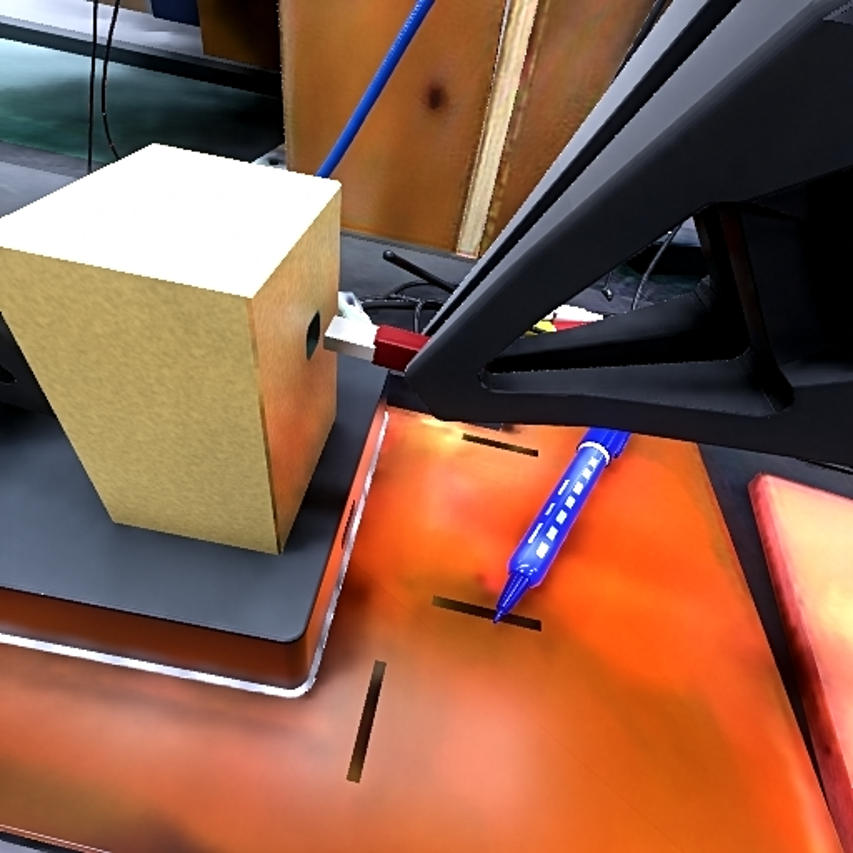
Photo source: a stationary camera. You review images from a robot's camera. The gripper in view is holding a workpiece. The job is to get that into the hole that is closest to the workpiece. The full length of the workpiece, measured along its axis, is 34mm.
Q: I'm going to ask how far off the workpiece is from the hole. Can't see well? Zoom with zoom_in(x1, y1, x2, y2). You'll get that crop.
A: zoom_in(270, 260, 450, 440)
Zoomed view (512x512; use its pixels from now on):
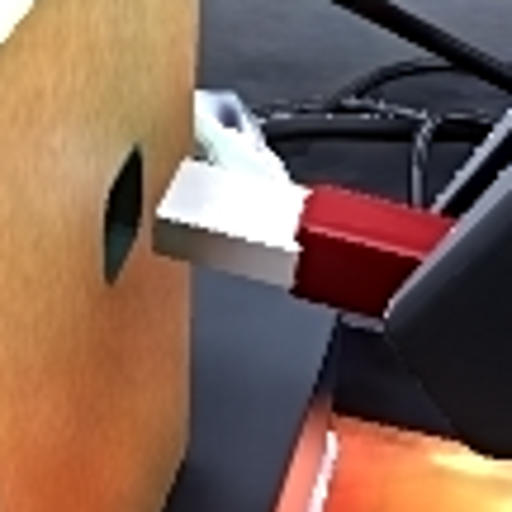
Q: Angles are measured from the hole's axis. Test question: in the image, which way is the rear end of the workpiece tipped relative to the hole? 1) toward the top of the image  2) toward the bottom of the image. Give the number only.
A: 2
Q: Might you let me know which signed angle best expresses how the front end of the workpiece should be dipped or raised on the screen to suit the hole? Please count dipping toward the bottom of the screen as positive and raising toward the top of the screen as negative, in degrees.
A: +3°
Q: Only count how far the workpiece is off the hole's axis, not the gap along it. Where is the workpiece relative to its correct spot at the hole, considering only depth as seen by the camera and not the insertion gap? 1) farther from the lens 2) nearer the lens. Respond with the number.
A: 1
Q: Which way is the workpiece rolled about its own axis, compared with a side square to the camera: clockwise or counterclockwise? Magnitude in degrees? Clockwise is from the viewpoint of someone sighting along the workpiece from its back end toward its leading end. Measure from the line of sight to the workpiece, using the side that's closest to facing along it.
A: Counterclockwise, 35°
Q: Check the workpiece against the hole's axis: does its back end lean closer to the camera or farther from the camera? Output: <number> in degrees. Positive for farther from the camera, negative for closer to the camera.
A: 2
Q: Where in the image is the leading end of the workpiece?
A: [167, 204]
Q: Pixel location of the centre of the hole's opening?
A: [124, 214]
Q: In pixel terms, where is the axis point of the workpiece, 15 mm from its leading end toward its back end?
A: [366, 256]
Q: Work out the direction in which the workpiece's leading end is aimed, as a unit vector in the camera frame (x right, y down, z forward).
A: [-0.97, -0.24, -0.05]
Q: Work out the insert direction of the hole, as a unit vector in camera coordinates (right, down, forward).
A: [-0.98, -0.20, -0.01]
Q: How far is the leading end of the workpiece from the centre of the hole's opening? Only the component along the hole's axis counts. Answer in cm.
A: 0.25 cm
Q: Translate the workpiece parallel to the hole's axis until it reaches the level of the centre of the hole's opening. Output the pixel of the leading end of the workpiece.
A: [134, 197]
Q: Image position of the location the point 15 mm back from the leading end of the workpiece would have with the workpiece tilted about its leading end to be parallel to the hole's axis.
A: [368, 245]
